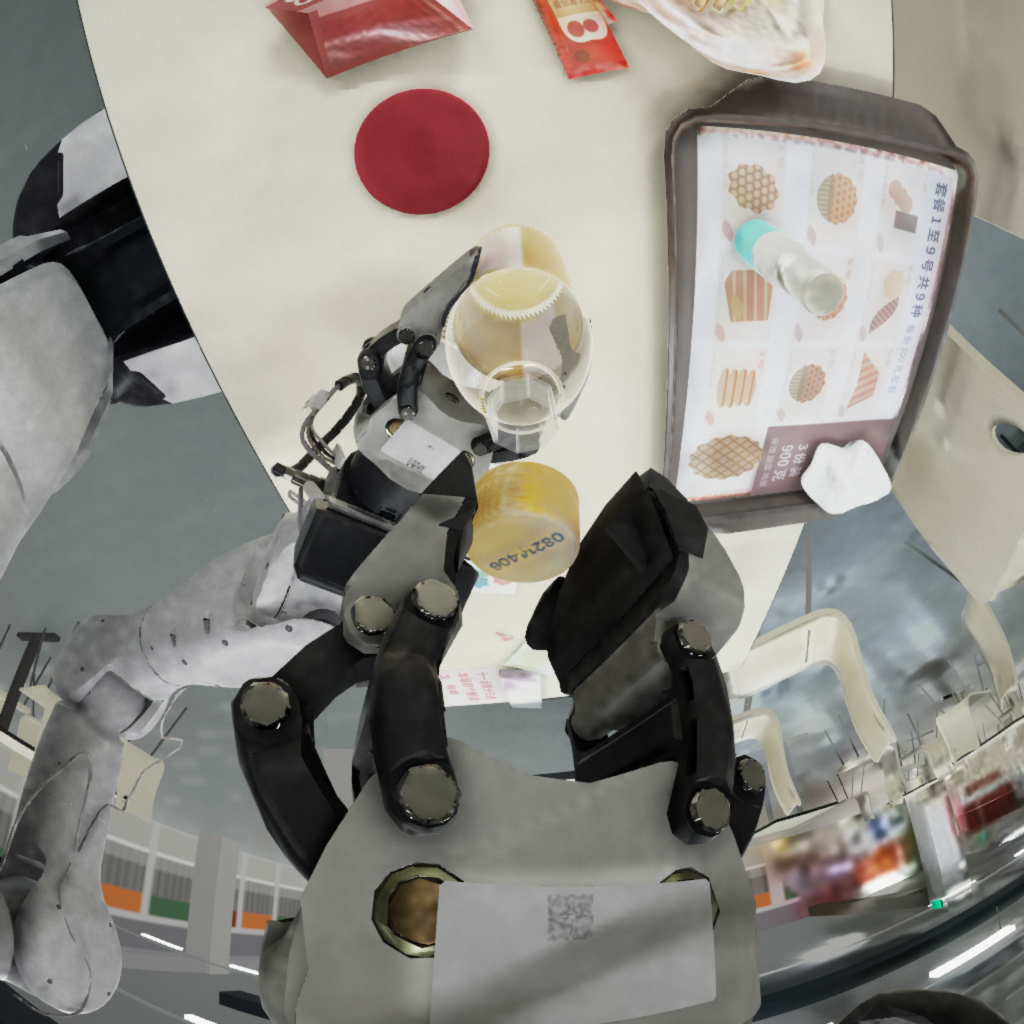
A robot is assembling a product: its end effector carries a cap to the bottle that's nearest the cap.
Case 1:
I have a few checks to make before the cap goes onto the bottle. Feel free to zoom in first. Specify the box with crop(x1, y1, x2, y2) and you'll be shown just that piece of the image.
crop(400, 310, 700, 610)
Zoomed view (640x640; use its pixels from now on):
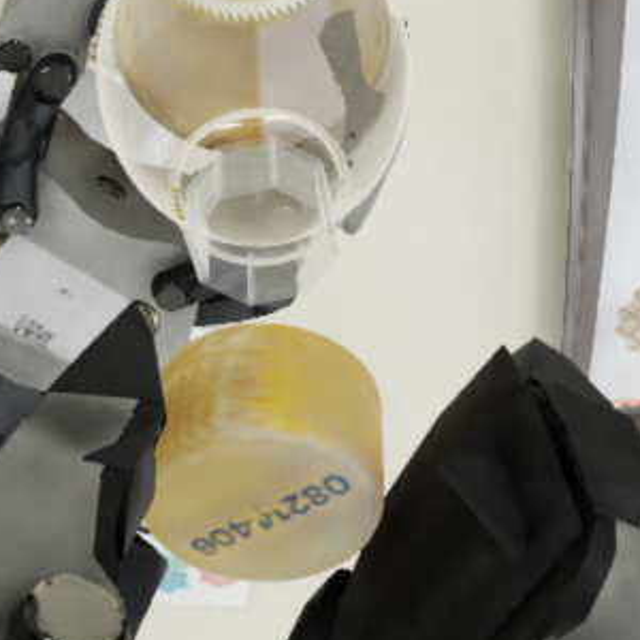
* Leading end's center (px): (265, 408)
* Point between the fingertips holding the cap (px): (266, 402)
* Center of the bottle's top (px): (262, 246)
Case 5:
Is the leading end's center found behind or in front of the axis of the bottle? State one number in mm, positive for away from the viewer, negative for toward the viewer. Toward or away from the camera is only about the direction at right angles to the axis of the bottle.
-2.7
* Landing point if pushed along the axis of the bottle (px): (256, 232)
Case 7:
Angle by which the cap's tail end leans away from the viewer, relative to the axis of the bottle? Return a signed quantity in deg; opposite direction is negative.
1
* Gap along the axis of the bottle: 38.0 mm
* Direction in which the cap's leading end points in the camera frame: [0.05, -0.72, 0.69]
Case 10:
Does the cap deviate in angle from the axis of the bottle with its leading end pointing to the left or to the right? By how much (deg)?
4° right
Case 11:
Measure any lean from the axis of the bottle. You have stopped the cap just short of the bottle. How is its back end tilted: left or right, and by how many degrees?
Left, 4°
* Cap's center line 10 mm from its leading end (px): (262, 468)
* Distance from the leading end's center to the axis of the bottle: 2.9 mm
